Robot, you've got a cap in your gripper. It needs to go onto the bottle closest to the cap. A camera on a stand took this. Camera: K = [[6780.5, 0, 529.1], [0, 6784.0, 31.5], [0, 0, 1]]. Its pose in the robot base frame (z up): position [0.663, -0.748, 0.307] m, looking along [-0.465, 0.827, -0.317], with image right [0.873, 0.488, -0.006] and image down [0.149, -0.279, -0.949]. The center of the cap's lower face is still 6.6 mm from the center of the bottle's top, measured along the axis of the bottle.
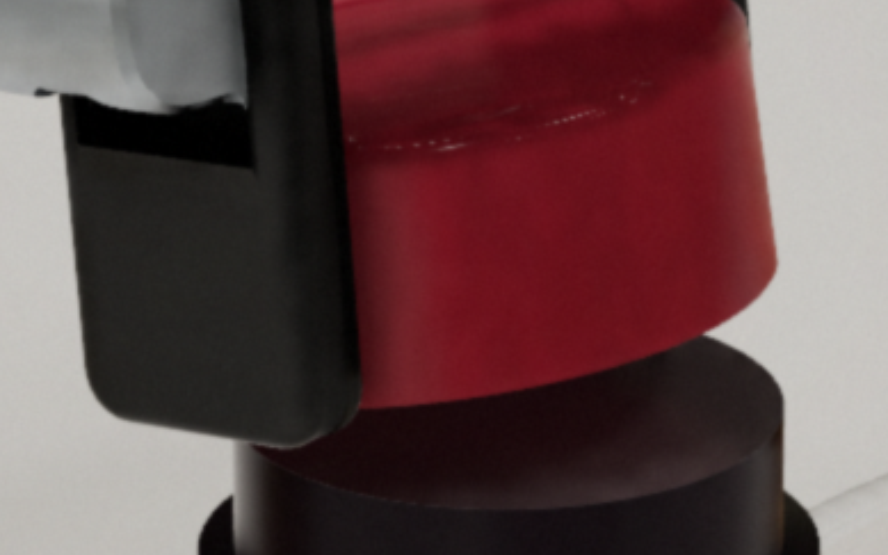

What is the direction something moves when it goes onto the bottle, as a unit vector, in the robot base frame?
[0.00, 0.00, -1.00]
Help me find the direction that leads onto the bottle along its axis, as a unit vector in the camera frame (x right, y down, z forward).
[0.01, 0.95, 0.32]
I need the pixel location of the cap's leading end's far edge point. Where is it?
[458, 220]
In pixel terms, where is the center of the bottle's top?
[507, 402]
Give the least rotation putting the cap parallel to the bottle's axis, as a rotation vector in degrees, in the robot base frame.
[0, 9, 0]
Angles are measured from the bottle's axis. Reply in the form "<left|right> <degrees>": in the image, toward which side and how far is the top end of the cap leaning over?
left 7
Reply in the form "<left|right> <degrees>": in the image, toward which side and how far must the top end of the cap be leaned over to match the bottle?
right 7
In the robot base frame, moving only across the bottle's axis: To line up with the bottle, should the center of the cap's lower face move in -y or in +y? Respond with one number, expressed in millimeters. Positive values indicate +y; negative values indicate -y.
-0.8
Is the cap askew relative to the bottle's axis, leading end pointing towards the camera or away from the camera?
Towards
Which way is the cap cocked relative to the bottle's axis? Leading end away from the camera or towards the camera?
Towards
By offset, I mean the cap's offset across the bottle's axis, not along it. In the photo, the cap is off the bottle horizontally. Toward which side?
The left side
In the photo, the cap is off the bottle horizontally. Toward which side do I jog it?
The right side
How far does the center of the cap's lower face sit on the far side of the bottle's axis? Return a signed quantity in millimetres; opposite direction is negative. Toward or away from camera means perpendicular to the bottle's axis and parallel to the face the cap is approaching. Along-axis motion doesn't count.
3.2
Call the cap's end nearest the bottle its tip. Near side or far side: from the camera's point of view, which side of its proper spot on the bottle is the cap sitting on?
Far side
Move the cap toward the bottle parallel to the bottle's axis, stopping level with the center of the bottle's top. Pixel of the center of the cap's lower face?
[456, 388]
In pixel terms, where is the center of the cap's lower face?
[455, 307]
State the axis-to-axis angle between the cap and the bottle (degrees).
9 deg
